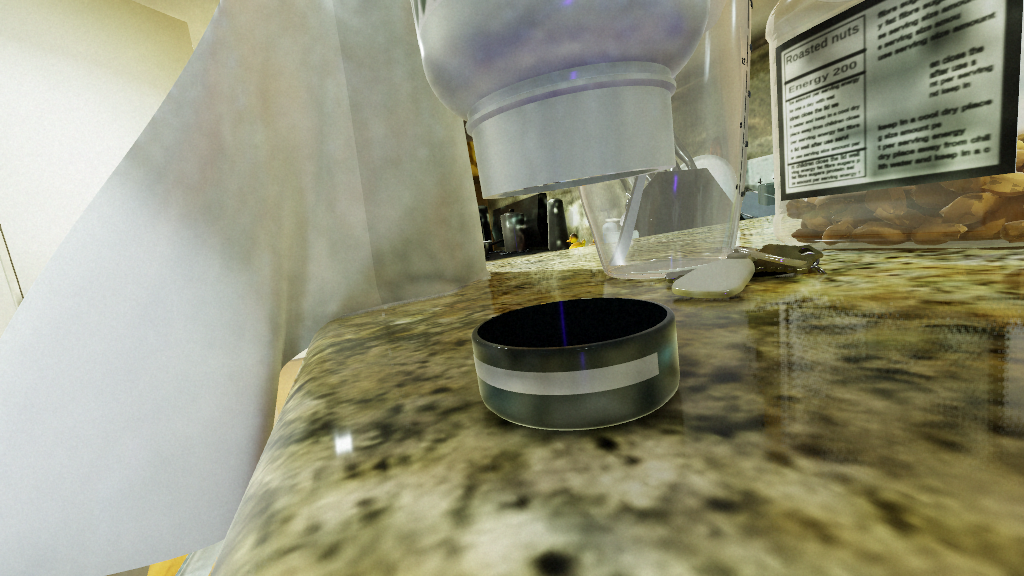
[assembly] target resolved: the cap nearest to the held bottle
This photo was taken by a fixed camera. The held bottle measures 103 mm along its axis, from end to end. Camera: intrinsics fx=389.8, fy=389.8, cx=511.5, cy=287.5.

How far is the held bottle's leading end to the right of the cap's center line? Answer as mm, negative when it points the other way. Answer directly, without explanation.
+4.3
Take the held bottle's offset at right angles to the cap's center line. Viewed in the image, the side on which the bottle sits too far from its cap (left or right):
Right
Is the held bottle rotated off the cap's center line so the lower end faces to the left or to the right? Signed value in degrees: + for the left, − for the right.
-1
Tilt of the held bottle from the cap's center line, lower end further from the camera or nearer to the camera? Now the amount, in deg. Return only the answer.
Further, 3°
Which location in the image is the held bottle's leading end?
[575, 184]
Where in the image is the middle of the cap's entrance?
[568, 318]
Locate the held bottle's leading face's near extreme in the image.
[577, 178]
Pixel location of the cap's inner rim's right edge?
[665, 308]
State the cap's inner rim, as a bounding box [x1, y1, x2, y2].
[477, 298, 666, 347]
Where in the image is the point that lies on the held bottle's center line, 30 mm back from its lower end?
[554, 16]
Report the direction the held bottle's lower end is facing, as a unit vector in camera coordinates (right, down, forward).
[0.16, 0.97, 0.19]
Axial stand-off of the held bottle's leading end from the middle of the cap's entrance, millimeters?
26.2 mm
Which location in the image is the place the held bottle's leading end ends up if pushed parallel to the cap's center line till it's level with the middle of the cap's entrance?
[589, 313]
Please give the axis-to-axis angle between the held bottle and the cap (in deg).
3°
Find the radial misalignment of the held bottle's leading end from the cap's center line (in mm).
5.0 mm
